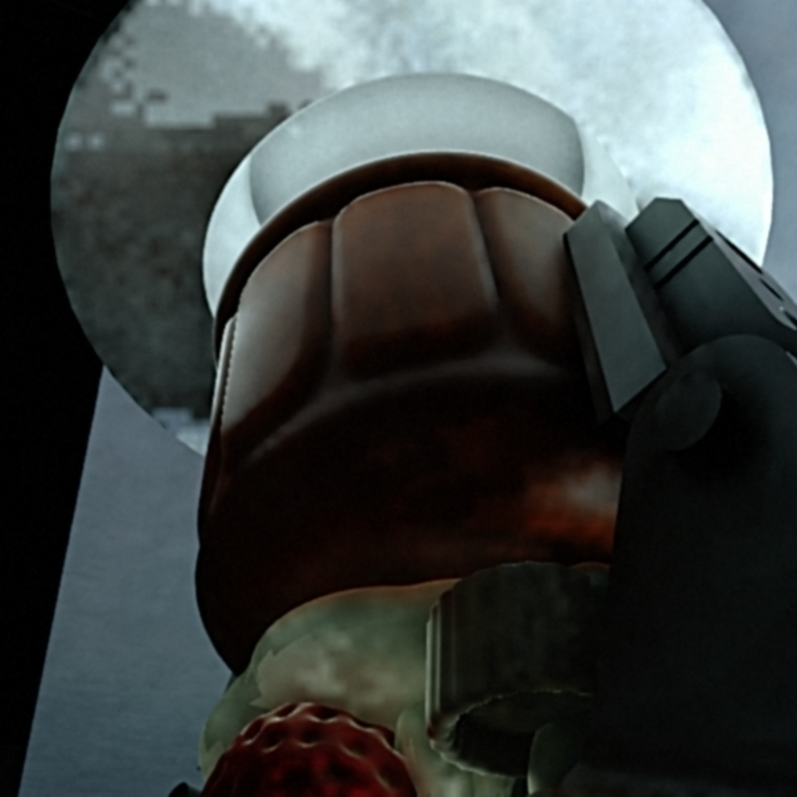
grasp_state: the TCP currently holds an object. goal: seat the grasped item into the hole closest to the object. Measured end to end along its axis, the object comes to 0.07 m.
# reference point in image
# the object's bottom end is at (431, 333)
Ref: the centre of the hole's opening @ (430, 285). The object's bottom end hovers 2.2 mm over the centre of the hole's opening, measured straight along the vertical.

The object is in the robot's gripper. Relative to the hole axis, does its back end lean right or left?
right

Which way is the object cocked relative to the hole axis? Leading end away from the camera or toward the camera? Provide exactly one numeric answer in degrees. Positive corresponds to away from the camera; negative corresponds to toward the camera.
-1

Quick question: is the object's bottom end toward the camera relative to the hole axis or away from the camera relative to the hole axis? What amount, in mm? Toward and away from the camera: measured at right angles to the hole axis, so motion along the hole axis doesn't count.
away, 7.7 mm

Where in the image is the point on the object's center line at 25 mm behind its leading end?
(450, 458)

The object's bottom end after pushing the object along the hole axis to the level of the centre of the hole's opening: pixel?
(430, 325)

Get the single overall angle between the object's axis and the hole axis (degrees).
2°
